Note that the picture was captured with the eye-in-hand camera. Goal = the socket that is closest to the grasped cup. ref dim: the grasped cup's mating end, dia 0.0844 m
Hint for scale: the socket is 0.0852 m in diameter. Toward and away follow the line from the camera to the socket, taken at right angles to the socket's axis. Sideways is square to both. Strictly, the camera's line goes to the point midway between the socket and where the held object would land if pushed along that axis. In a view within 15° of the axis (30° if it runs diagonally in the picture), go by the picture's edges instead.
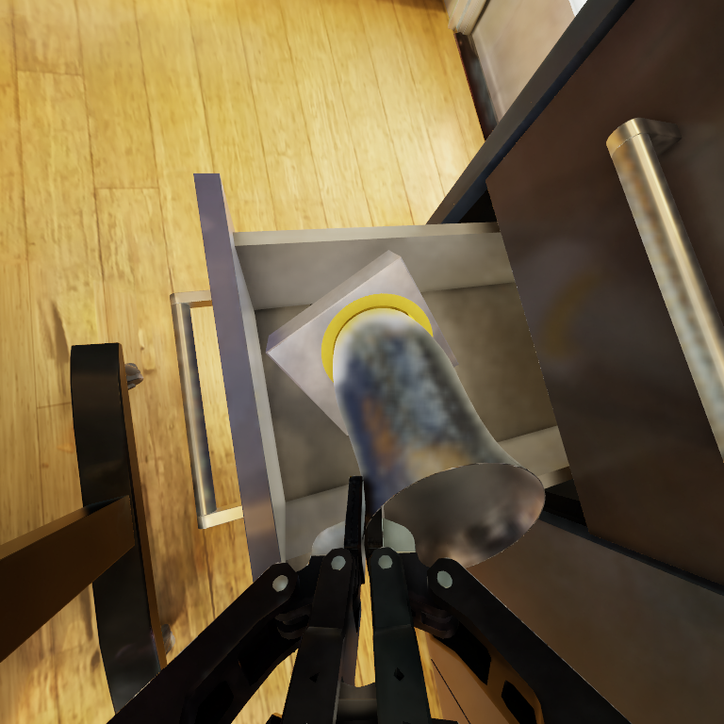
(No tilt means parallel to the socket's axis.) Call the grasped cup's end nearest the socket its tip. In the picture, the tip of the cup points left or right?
right
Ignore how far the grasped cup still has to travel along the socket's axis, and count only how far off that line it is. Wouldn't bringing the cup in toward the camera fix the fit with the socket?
No
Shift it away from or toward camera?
Away
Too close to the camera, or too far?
Too close.
